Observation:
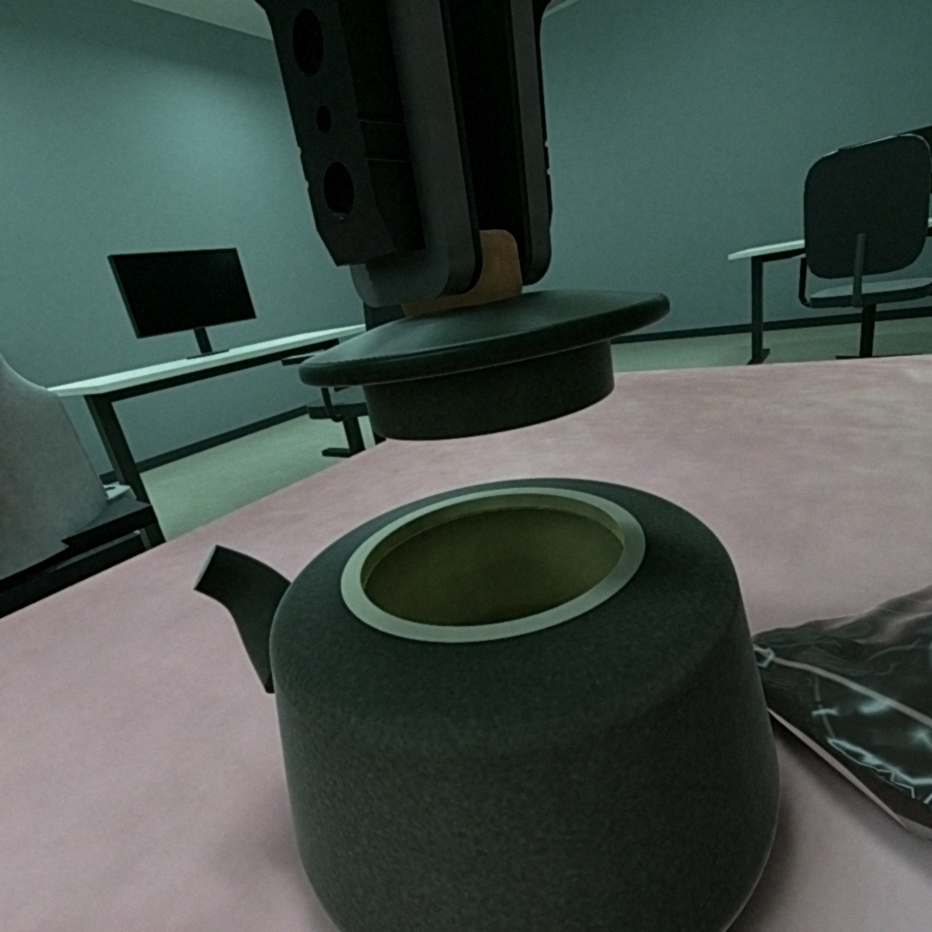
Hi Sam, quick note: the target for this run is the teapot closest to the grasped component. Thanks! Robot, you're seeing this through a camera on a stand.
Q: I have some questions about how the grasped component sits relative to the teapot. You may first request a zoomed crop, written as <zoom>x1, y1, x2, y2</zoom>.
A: <zoom>340, 140, 900, 700</zoom>
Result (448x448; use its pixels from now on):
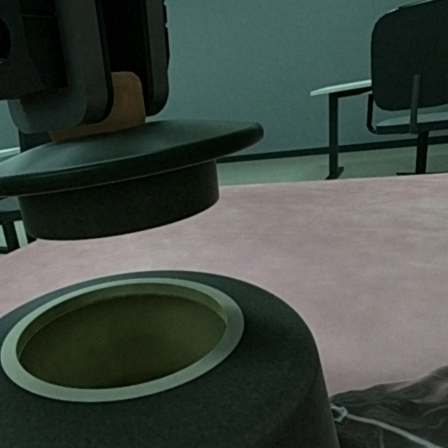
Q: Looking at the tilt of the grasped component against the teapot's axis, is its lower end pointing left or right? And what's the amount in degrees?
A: 1° right
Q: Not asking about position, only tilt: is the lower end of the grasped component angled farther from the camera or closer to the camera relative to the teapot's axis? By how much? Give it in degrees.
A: 1° closer
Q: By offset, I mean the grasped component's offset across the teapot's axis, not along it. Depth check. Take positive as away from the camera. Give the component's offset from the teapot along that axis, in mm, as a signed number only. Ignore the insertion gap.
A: -1.6
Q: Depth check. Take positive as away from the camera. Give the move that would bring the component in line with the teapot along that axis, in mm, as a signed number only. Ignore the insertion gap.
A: +1.6
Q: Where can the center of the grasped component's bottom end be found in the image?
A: x=120, y=211
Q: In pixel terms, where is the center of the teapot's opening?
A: x=118, y=323
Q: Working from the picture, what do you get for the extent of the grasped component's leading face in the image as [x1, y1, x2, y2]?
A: [26, 188, 219, 241]
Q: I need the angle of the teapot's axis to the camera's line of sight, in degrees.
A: 63
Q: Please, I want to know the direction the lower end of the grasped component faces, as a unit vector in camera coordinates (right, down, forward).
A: [0.18, 0.94, 0.30]
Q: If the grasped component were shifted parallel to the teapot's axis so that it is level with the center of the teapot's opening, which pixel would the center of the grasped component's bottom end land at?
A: x=139, y=323
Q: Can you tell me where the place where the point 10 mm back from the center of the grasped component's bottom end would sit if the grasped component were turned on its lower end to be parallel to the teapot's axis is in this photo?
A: x=113, y=165
